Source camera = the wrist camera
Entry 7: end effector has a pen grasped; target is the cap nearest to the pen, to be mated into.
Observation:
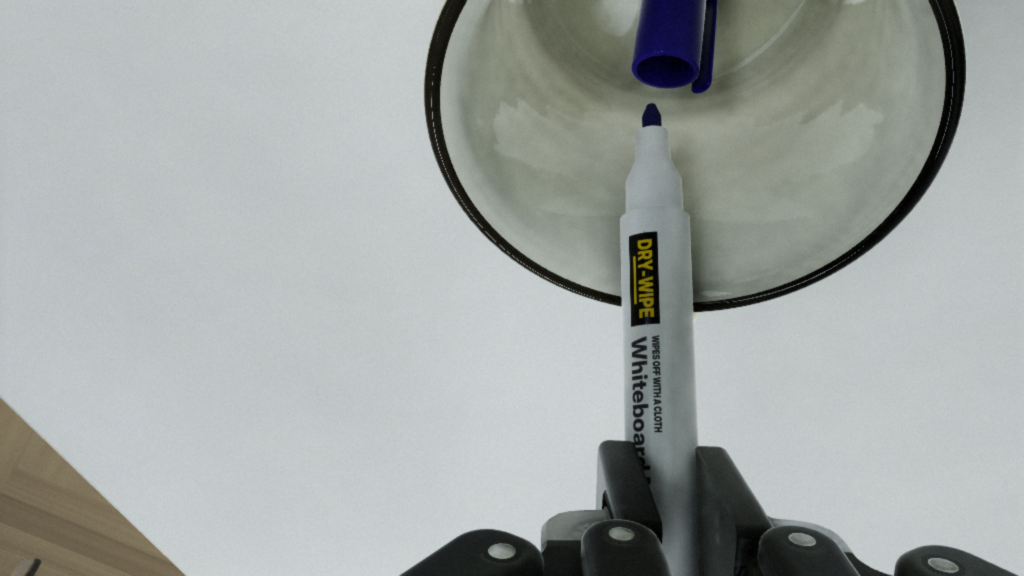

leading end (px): (651, 103)
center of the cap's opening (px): (664, 71)
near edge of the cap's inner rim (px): (667, 55)
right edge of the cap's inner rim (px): (693, 73)
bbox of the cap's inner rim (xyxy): [636, 55, 693, 86]
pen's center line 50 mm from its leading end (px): (657, 313)
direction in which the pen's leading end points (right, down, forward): [0.02, -0.96, 0.28]
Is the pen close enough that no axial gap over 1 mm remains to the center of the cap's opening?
no
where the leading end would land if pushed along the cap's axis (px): (655, 71)
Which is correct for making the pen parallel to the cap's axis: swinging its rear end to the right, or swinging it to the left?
left
